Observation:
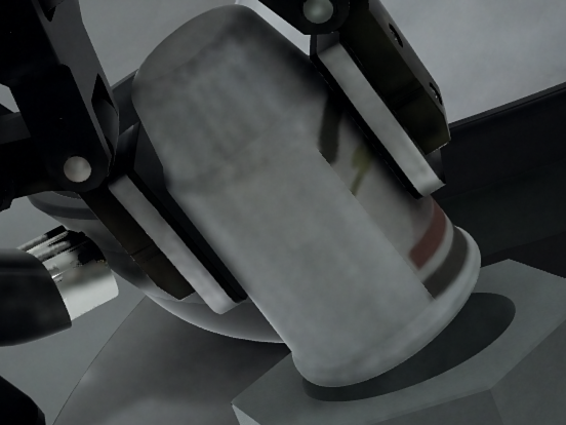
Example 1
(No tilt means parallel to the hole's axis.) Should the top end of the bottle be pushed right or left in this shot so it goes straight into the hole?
Right.
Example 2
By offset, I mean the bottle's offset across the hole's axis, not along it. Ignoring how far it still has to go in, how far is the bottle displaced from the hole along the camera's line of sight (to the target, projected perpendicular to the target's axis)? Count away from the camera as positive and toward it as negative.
+1.9 mm
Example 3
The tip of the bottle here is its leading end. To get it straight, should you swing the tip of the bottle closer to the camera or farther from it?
closer
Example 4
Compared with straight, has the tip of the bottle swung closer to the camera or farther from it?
farther
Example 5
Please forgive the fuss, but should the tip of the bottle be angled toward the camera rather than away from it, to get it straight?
Yes
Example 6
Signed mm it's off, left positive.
0.6 mm
